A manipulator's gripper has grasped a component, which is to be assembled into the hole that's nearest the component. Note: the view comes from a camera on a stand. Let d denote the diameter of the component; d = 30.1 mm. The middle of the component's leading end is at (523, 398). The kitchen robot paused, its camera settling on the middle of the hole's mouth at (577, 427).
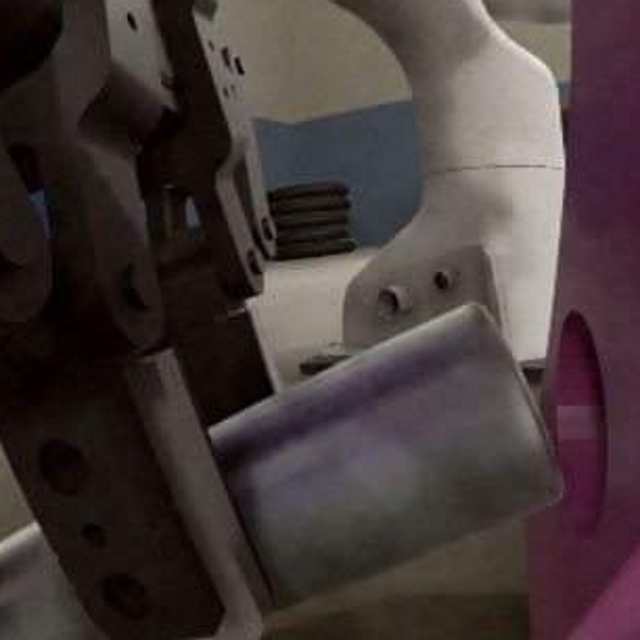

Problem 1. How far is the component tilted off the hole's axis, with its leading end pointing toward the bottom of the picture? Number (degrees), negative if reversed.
-21
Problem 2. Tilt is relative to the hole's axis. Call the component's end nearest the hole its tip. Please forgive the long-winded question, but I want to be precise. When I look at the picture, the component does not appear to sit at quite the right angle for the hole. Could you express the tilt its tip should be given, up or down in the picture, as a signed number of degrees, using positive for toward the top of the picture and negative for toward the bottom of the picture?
-21°
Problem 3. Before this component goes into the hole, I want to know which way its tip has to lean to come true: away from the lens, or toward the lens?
Away from the lens
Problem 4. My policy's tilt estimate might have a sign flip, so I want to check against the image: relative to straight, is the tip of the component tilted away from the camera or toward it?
The tip is tilted toward the camera.
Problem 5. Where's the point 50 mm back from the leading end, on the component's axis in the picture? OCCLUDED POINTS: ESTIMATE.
(221, 529)
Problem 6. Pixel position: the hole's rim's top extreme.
(569, 311)
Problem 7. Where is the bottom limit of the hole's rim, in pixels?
(579, 541)
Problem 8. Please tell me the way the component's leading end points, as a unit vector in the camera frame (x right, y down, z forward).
[0.90, -0.40, -0.18]
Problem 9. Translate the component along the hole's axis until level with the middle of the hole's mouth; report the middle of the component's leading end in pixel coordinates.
(575, 395)
